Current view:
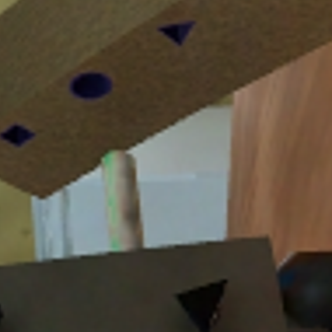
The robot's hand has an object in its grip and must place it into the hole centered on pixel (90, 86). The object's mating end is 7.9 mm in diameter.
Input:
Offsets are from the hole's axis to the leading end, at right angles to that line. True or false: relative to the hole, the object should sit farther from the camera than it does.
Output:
False

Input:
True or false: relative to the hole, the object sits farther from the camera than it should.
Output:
True
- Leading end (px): (118, 160)
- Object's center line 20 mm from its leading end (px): (124, 230)
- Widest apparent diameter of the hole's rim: 38 px
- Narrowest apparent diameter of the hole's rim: 24 px
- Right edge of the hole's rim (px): (109, 84)
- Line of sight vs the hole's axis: 49 degrees
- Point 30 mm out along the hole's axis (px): (96, 190)
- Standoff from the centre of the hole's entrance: 15.6 mm
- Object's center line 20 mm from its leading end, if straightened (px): (124, 232)
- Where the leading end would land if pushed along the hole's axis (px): (114, 109)
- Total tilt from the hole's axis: 2 degrees
